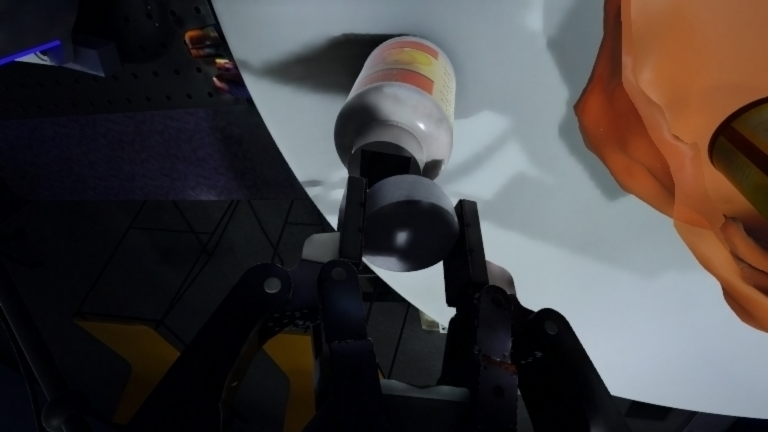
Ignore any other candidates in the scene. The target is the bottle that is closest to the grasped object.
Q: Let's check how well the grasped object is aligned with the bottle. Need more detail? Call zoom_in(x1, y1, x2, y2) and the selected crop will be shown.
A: zoom_in(330, 110, 530, 310)
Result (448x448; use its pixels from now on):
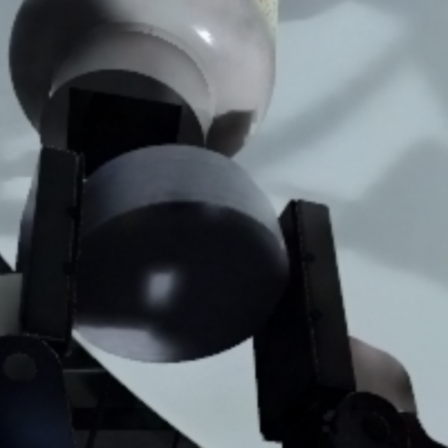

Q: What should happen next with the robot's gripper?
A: Swing the grasped object's tail end 11.9° left and 2.0° away from the camera, pivoting on its leading end. Move the grasped object 11.5 mm left and 5.5 mm towards the camera. Then guide it straight on.
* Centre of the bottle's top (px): (121, 142)
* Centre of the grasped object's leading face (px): (165, 225)
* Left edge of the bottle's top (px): (38, 123)
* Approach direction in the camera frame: [0.16, -0.67, 0.73]
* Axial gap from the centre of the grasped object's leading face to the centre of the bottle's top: 14.2 mm
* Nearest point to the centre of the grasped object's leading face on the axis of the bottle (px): (108, 188)
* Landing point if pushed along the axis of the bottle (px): (174, 177)
